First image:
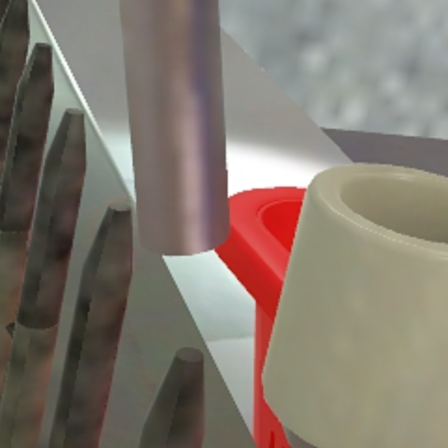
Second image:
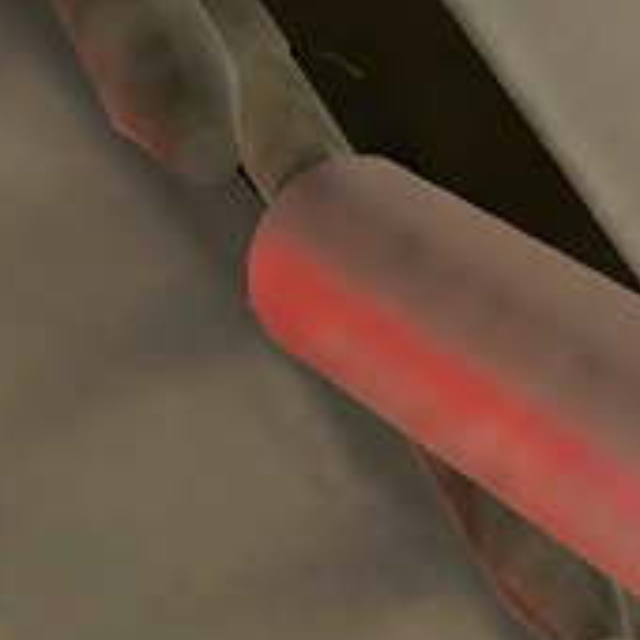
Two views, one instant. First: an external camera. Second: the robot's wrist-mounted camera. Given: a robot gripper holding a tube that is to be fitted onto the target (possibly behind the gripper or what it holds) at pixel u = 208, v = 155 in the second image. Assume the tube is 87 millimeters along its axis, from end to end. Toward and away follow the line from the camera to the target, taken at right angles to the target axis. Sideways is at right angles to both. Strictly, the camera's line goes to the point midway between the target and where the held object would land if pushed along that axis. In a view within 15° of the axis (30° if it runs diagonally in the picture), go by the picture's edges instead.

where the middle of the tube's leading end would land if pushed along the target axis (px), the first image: [161, 349]
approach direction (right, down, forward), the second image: [-0.36, -0.37, 0.85]
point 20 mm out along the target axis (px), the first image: [217, 227]
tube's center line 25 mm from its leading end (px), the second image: [578, 402]
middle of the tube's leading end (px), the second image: [345, 258]

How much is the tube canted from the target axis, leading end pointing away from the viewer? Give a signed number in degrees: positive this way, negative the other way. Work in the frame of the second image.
0

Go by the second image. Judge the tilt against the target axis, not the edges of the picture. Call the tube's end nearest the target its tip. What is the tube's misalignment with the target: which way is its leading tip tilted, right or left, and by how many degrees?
Left, 14 degrees
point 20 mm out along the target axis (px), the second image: [285, 295]
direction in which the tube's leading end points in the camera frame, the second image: [-0.56, -0.24, 0.80]
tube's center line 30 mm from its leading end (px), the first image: [170, 25]
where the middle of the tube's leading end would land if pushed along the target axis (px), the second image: [271, 136]

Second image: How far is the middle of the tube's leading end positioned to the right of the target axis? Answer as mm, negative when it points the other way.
3.9

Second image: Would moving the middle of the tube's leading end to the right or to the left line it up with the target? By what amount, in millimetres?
left, 3.9 mm
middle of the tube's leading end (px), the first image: [185, 235]
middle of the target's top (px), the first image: [190, 354]
